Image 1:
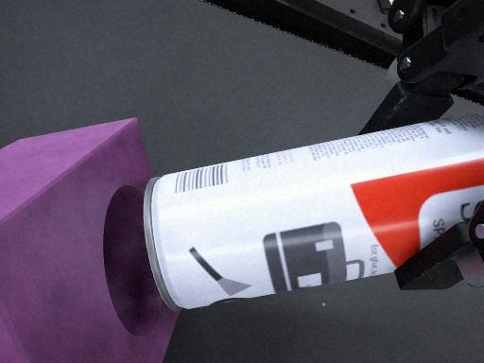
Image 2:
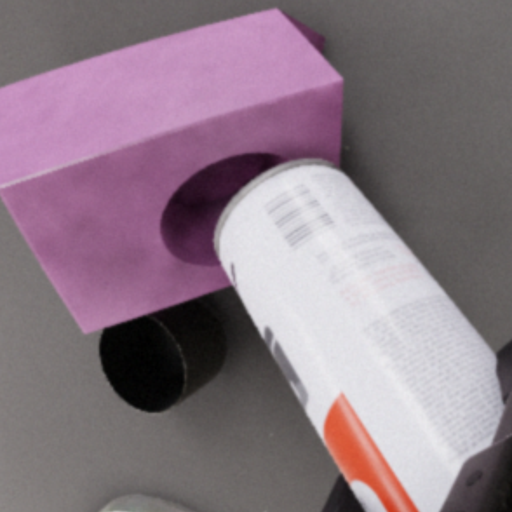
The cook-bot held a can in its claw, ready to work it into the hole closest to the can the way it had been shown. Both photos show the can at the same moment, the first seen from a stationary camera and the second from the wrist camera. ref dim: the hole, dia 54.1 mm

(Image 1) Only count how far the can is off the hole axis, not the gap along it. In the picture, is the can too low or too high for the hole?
It's too high in the picture.
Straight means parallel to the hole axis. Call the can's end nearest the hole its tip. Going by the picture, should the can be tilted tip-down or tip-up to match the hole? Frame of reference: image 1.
tip-up
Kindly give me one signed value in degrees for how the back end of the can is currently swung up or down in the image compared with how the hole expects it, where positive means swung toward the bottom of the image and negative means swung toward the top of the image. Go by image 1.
-3°
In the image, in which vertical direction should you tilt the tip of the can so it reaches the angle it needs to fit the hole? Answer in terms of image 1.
Up
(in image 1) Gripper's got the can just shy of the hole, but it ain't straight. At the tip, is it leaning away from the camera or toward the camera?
Toward
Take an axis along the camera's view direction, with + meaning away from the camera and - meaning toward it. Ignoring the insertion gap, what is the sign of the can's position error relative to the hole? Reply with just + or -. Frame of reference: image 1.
+
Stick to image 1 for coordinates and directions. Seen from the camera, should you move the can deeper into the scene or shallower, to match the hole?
Shallower
